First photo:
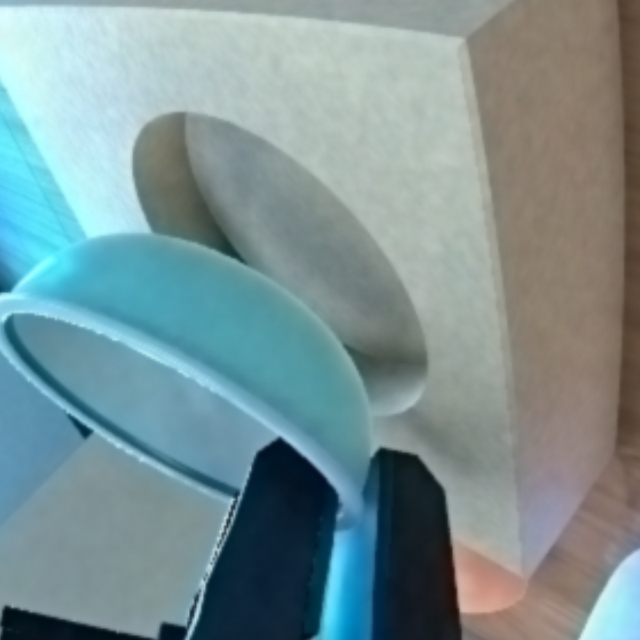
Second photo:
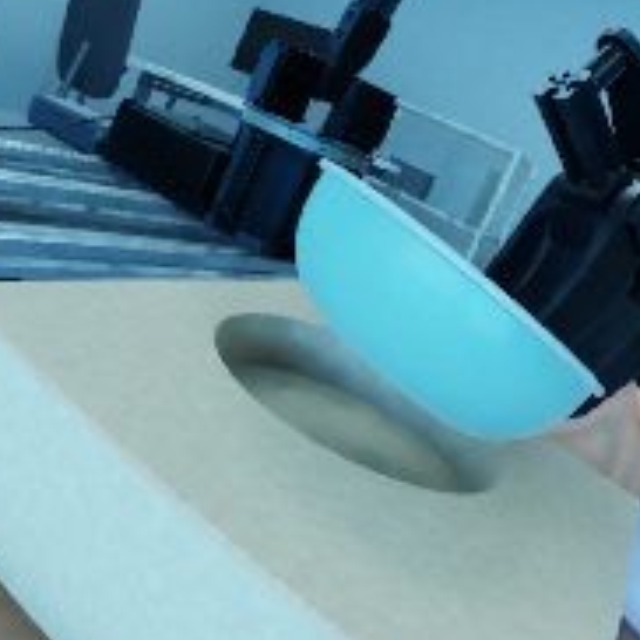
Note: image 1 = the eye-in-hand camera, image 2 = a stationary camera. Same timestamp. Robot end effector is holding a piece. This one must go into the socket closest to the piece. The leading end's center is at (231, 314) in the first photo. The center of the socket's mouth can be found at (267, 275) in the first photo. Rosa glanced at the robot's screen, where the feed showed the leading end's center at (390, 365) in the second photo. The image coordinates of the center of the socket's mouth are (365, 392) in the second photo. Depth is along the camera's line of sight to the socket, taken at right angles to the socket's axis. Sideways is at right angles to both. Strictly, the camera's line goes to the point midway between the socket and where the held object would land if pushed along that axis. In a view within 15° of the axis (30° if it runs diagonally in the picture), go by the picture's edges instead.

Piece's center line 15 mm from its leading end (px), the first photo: (190, 385)
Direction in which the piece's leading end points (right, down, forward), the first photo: [0.44, -0.84, 0.33]
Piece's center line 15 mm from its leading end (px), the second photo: (438, 307)
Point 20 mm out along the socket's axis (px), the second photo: (408, 308)
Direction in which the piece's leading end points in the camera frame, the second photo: [-0.59, 0.76, 0.26]
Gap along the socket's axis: 8.6 mm
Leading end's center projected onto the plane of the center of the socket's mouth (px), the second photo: (371, 400)
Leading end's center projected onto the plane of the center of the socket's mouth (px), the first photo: (263, 283)

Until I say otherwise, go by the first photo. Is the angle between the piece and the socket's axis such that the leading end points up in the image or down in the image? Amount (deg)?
14.6 deg up

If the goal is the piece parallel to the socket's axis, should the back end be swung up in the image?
Yes

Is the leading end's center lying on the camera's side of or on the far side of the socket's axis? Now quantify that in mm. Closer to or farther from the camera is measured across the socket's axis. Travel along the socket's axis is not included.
3.5 mm to the far side

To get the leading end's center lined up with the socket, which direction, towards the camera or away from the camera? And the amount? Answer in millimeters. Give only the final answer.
3.5 mm towards

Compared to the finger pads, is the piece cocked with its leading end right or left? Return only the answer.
Right

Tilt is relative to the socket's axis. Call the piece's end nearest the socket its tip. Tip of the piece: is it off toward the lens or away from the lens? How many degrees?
Away from the lens, 1.6°

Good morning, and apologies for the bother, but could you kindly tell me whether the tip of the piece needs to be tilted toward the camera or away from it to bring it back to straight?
Toward

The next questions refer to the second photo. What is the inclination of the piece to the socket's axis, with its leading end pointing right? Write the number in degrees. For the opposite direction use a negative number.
-12.4
